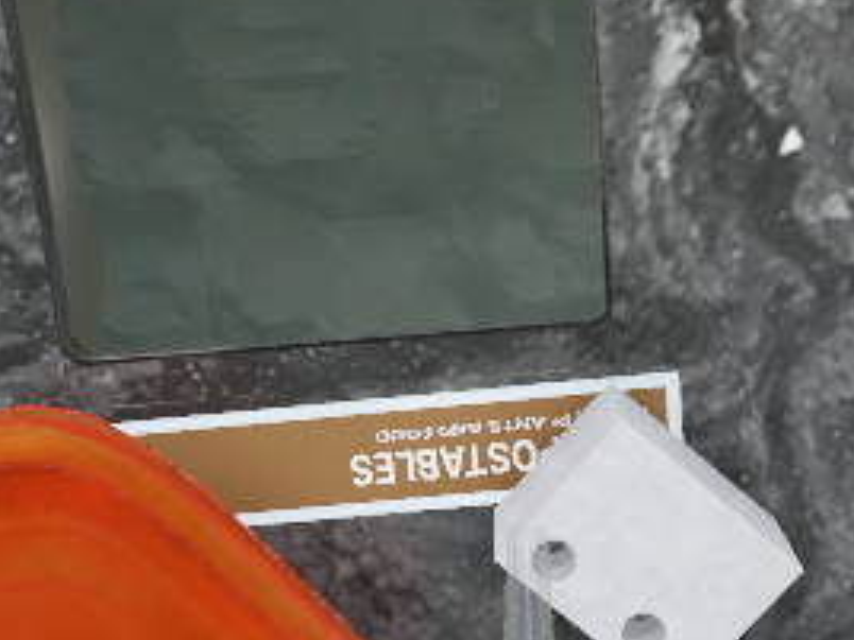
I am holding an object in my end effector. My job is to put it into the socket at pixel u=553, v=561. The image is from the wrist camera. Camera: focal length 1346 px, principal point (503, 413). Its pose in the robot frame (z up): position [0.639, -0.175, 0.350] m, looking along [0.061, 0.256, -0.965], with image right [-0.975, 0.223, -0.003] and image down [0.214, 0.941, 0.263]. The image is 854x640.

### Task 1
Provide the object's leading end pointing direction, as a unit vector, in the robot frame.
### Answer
[-0.03, -0.08, -1.00]
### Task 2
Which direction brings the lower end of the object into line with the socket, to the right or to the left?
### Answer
Right
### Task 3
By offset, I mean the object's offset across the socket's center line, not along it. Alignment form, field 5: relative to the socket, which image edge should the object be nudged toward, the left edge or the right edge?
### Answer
Right edge
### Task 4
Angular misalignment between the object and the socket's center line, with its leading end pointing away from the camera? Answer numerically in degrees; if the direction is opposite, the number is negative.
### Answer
-5
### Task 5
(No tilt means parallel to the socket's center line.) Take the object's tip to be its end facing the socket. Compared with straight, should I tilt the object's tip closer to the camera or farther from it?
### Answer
Farther from the camera.
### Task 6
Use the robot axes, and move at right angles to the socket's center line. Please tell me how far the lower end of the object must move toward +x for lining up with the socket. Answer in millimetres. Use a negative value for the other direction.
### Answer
-4
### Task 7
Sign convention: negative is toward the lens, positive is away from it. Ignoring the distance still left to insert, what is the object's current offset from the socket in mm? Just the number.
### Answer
-9
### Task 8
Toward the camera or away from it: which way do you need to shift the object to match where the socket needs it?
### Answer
Away
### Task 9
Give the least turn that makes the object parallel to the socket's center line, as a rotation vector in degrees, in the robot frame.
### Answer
[4, -2, 0]
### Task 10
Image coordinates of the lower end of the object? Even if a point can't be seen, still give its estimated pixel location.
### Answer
(527, 535)
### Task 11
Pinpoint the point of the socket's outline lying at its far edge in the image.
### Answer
(554, 582)
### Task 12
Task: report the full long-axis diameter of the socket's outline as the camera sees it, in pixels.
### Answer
46 px
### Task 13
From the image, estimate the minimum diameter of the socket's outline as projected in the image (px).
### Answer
42 px
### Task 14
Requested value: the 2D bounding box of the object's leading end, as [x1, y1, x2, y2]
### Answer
[507, 516, 548, 553]
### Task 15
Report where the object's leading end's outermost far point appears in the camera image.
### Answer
(529, 553)
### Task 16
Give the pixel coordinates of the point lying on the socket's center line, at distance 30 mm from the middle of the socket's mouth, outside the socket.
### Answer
(558, 610)
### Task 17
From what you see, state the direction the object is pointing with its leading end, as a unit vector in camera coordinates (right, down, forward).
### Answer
[0.01, -0.34, 0.94]
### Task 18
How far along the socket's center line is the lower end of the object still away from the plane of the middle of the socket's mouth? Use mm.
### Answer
4 mm
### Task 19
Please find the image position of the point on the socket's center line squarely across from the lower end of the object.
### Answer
(554, 567)
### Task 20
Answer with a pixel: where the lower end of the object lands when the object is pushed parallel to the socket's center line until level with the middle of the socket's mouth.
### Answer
(527, 529)
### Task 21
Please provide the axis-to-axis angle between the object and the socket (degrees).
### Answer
5 deg
